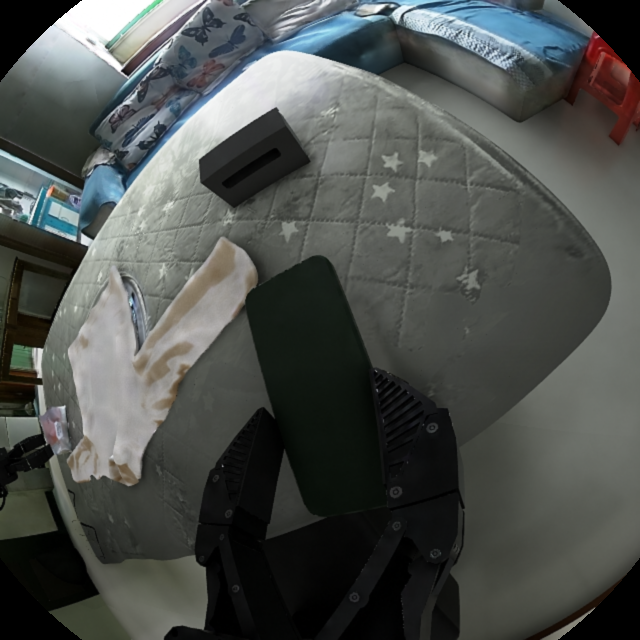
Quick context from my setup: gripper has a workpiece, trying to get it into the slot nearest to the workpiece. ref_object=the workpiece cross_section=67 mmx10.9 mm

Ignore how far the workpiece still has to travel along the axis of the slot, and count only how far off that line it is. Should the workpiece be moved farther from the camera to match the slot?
Yes
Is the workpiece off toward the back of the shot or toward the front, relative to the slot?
Toward the front
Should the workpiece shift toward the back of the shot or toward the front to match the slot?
Toward the back
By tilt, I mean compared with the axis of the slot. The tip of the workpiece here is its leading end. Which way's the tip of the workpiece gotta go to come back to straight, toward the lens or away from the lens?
Toward
